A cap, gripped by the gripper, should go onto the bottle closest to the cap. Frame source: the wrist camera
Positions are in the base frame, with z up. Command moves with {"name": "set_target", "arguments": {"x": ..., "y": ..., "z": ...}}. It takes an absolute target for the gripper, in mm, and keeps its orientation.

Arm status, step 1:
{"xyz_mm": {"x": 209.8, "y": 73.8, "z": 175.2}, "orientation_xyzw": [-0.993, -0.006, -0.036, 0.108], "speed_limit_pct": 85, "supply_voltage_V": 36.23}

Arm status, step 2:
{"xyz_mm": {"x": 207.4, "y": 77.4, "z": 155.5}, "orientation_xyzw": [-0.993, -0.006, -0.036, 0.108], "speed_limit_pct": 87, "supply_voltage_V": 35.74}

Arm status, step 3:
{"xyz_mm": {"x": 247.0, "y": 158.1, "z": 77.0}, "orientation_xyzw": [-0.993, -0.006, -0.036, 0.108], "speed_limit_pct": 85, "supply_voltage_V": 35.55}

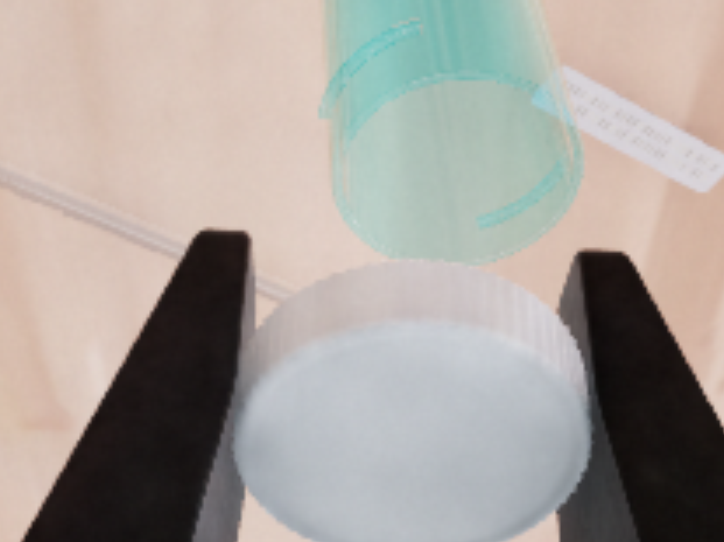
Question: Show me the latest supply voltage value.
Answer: 35.55 V
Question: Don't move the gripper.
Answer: {"name": "set_target", "arguments": {"x": 247.0, "y": 158.1, "z": 77.0}}
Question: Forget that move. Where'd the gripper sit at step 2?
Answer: {"x": 207.4, "y": 77.4, "z": 155.5}
